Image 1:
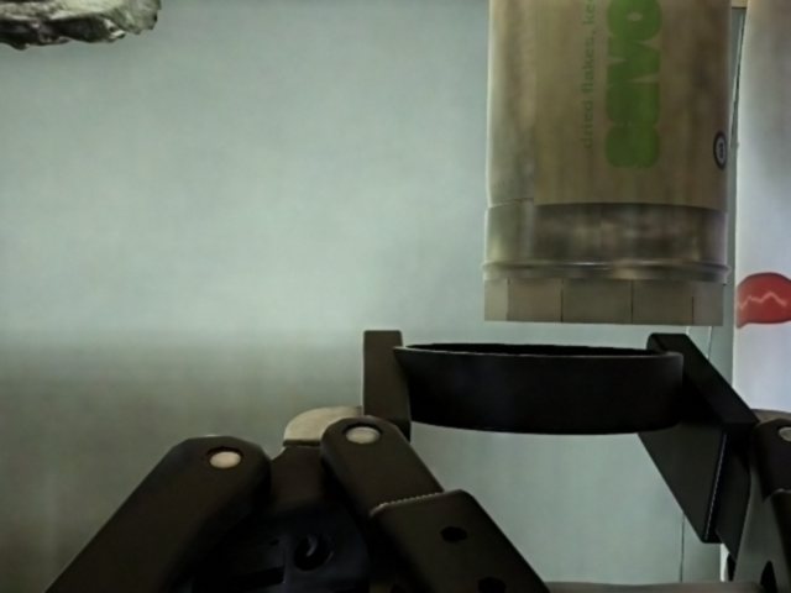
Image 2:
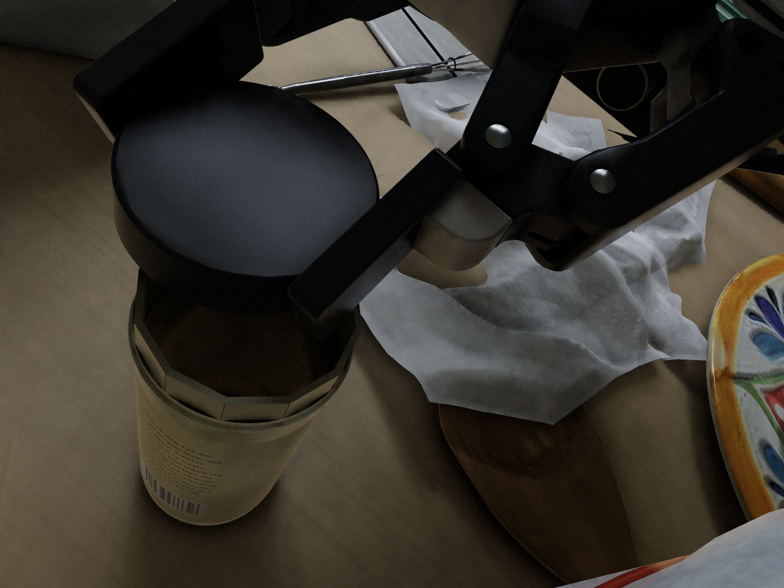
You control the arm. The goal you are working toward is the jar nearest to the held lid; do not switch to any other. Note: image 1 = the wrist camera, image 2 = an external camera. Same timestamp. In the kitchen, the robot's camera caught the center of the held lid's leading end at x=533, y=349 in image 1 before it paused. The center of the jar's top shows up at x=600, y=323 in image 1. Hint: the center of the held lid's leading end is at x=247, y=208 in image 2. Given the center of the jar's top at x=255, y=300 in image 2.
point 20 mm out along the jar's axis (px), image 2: x=271, y=240
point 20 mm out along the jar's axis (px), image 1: x=599, y=428
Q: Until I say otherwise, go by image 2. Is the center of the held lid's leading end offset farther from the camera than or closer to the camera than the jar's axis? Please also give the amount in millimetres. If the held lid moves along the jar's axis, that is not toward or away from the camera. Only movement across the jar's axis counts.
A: farther, 18 mm
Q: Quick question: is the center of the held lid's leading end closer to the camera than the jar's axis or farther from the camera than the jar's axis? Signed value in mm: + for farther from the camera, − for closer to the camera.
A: 18
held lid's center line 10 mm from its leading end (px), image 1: x=532, y=405
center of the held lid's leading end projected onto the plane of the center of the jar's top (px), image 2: x=244, y=222
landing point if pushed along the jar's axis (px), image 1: x=534, y=322
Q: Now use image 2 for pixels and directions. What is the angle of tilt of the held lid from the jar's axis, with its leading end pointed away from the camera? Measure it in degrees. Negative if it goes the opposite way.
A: 0
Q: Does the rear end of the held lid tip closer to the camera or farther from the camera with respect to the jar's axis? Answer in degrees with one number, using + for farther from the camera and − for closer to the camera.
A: 0
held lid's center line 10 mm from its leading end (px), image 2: x=254, y=176
